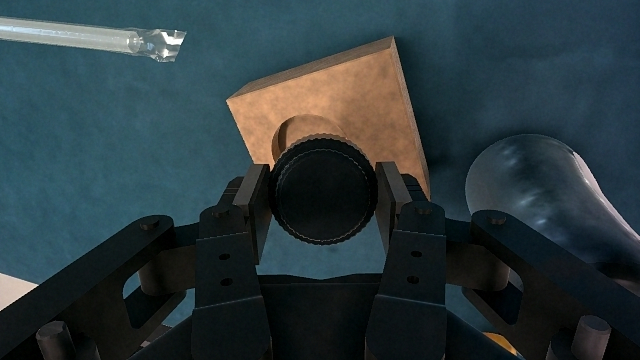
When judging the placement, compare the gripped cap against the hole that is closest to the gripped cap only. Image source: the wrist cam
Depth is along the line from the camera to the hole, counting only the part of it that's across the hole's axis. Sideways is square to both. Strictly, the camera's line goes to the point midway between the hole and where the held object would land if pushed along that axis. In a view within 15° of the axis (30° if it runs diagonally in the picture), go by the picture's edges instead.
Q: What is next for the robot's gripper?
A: Tilt the gripped cap's rear end 4° left and 18° to the far side, pivoting on its leading end. Shift the gripped cap 11 mm left and 15 mm to the far side. Then slide it straight in.
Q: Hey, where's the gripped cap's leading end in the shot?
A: [323, 183]
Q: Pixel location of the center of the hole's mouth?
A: [310, 152]
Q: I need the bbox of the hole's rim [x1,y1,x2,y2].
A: [271, 114, 350, 188]
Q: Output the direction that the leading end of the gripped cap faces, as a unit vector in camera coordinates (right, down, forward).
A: [0.01, -0.24, 0.97]
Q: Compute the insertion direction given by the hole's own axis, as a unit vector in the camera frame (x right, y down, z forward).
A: [0.19, -0.47, 0.86]
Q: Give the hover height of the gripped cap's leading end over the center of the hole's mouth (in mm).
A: 49 mm
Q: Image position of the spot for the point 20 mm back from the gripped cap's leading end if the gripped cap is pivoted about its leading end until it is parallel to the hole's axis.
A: [312, 210]
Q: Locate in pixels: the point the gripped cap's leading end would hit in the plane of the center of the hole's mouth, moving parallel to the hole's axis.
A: [341, 137]
